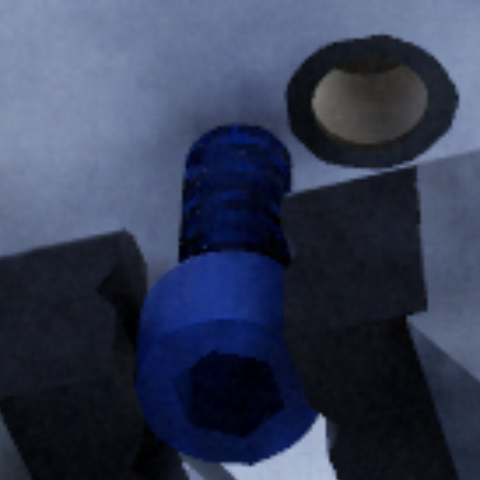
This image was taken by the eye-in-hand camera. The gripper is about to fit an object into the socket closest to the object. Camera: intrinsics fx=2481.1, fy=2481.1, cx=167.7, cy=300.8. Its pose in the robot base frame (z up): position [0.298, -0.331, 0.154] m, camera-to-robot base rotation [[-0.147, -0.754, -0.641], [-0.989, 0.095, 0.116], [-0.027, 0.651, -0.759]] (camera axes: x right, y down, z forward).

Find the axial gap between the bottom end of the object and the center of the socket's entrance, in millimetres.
3
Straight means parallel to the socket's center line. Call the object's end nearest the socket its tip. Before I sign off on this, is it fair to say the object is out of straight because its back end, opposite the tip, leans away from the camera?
No
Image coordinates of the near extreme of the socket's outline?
(370, 56)
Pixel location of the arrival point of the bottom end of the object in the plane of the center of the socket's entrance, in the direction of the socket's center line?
(238, 143)
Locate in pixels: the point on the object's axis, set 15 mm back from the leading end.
(229, 281)
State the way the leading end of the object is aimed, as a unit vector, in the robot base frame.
[-0.07, -0.03, -1.00]
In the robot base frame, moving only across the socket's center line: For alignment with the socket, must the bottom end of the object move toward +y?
No
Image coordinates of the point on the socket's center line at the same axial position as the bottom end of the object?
(371, 126)
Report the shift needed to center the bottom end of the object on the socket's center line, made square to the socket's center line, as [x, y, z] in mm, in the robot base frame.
[2.4, -10.4, 0.0]
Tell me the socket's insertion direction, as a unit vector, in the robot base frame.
[0.00, 0.00, -1.00]
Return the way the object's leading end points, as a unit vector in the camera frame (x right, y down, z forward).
[0.07, -0.60, 0.80]
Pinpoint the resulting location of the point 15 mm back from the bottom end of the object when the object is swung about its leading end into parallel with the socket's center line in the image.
(237, 292)
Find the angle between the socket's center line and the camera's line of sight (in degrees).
36
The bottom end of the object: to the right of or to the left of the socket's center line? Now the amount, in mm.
10 mm left
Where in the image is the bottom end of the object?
(238, 165)
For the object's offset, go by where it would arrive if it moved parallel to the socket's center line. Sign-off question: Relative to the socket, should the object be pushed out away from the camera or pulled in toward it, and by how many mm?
In toward the camera, 3 mm
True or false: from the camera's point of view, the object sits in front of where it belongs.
False
